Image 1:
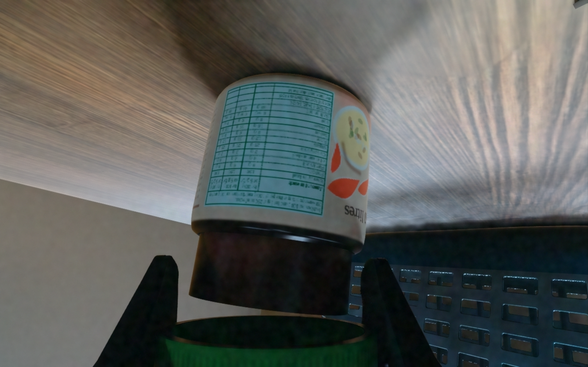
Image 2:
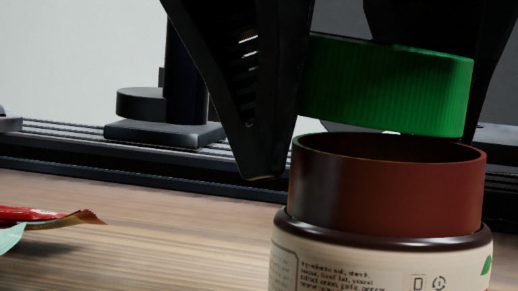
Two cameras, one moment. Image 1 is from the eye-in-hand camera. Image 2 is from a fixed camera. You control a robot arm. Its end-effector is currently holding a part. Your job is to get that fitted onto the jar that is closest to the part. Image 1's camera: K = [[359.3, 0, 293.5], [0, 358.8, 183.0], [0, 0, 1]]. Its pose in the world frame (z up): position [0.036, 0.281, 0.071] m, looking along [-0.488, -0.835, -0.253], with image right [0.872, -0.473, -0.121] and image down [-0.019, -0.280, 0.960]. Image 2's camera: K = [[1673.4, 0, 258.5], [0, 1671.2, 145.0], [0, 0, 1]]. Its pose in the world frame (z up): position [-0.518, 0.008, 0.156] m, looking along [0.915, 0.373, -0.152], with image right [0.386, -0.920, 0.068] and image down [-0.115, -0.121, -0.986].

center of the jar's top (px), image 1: (268, 302)
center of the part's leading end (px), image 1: (269, 326)
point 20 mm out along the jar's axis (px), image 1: (261, 360)
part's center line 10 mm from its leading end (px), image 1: (268, 360)
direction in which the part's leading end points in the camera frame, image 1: [0.01, -0.97, 0.24]
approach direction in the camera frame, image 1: [0.12, -0.96, 0.25]
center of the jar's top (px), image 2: (389, 146)
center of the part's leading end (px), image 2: (354, 118)
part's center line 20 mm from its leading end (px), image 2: (365, 54)
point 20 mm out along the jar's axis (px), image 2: (394, 81)
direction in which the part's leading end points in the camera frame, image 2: [-0.16, 0.98, 0.10]
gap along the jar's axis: 5.9 mm
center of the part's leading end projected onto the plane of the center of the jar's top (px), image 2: (353, 136)
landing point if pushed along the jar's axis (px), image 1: (271, 307)
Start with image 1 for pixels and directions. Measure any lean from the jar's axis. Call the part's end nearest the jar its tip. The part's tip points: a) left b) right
a
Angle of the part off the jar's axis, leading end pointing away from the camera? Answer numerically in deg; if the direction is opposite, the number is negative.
-1
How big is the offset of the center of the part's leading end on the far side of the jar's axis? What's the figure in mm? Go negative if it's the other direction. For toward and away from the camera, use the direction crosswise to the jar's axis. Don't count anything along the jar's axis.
-18.9
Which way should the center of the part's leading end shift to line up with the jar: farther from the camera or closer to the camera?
farther
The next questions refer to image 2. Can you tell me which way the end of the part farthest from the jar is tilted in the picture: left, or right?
Right
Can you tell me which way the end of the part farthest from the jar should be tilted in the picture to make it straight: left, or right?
Left
